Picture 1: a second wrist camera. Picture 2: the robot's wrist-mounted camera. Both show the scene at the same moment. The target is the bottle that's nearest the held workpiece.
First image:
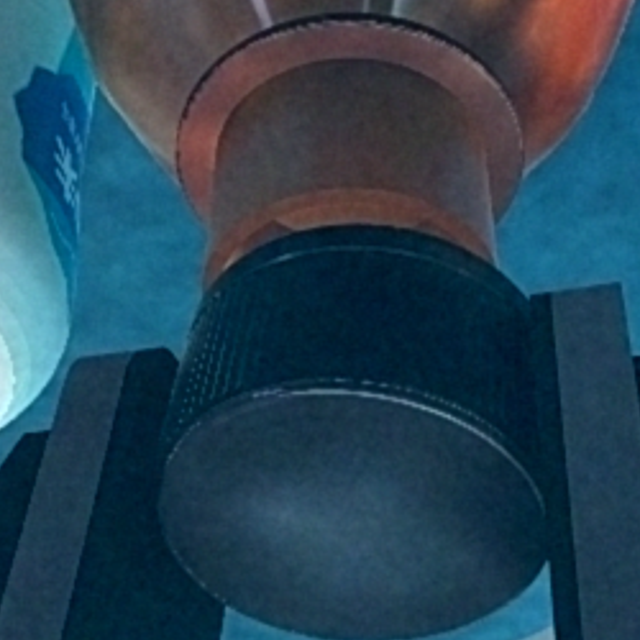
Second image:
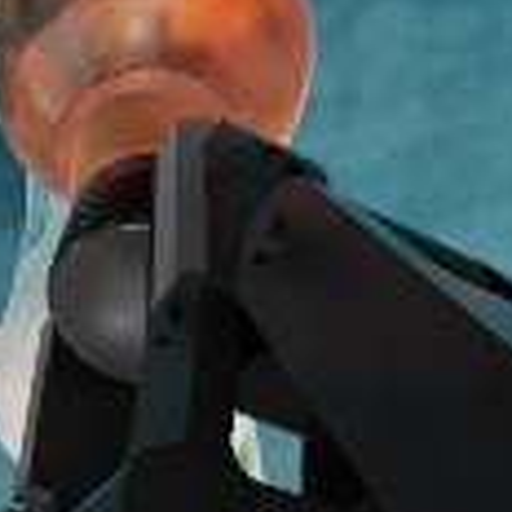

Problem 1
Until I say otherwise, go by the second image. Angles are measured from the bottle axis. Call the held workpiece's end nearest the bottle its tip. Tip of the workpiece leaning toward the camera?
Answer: No

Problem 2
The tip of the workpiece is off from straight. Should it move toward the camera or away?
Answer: toward

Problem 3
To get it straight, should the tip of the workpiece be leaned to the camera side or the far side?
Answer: Lean it 2° to the camera side.

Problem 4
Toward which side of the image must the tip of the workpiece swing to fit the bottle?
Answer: Left

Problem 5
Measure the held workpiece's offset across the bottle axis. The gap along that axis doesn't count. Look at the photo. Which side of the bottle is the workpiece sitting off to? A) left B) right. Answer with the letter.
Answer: B

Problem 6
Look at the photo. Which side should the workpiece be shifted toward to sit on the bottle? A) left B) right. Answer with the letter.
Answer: A
